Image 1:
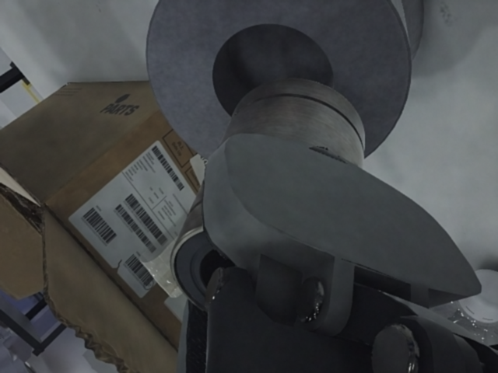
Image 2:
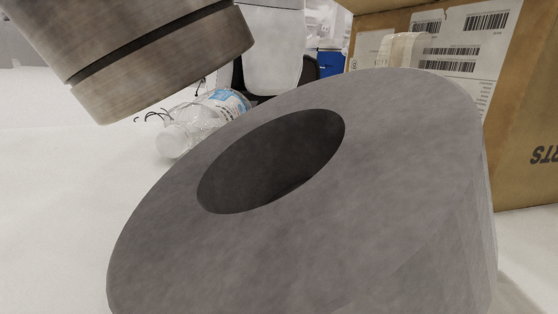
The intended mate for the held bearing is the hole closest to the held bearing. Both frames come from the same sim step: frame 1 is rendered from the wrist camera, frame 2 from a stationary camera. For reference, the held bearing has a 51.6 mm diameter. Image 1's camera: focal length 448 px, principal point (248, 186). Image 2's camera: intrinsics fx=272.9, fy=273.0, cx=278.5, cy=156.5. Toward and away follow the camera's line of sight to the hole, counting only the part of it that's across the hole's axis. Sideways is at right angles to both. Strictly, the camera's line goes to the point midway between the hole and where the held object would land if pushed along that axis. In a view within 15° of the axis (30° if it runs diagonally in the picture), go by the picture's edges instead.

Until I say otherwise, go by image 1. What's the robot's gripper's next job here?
Move the held bearing 15.0 mm left and 2.2 mm toward the camera. Then guide it straight in.
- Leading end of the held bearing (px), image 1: (295, 137)
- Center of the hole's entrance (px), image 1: (271, 84)
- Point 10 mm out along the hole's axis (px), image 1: (268, 95)
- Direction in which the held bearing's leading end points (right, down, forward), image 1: [0.22, -0.66, 0.72]
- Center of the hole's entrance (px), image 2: (266, 152)
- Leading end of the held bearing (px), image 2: (180, 81)
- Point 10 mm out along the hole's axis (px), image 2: (251, 127)
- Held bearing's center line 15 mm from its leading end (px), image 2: (150, 32)
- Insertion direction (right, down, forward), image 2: [0.44, 0.78, 0.45]
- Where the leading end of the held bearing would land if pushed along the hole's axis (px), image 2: (233, 159)
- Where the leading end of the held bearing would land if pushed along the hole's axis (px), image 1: (304, 96)
